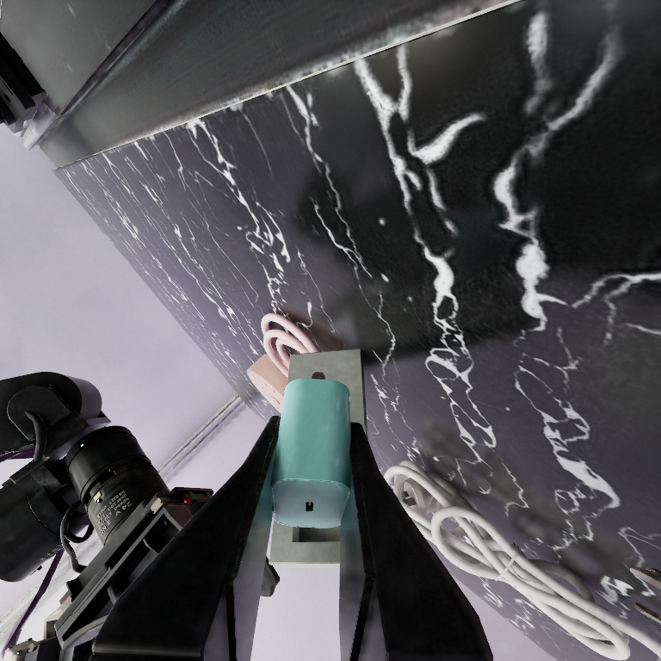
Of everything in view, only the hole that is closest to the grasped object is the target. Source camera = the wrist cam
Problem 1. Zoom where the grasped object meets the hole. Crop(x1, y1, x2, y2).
crop(200, 360, 400, 560)
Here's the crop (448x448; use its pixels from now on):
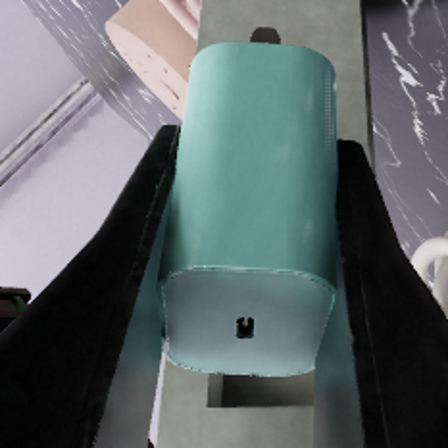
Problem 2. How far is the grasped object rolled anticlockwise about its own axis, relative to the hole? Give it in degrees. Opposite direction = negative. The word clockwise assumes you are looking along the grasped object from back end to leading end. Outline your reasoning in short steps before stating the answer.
Across its leading end, its midline runs from (200, 257) to (298, 263)
Matched to the hole, that would run from (199, 258) to (298, 262)
So it's rolled about 1° clockwise
Final answer: -1
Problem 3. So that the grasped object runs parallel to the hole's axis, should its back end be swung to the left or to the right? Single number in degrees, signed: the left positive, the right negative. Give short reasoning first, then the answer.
Leading end at (249, 260)
30 mm back along its center line: (255, 181)
If it were straight, that would be at (214, 207)
The difference has a component of 38.9 px to the right
At about 5.73 px/mm, that's 38.9 / 5.73 = 6.8 mm
Its back end leans asin(6.8 / 30) = 13° that way, so its leading end points to the left
Final answer: 13
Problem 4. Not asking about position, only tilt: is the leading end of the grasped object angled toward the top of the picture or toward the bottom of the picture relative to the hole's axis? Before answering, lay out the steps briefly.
Leading end at (249, 260)
30 mm back along its center line: (255, 181)
If it were straight, that would be at (214, 207)
The difference has a component of 25.6 px toward the top of the picture
At about 5.79 px/mm, that's 25.6 / 5.79 = 4.4 mm
Its back end leans asin(4.4 / 30) = 8° that way, so its leading end points toward the bottom of the picture
Final answer: down
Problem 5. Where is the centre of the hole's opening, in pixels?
(274, 298)
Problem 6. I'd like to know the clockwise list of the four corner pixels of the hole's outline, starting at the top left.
(220, 208), (333, 203), (338, 405), (206, 407)
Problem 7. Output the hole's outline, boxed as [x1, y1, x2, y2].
[206, 203, 338, 407]
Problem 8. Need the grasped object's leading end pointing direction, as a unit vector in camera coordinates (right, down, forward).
[-0.08, 0.74, 0.67]
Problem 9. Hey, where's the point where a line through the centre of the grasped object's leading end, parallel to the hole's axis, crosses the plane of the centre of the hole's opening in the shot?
(274, 298)
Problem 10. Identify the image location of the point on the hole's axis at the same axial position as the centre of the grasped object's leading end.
(249, 260)
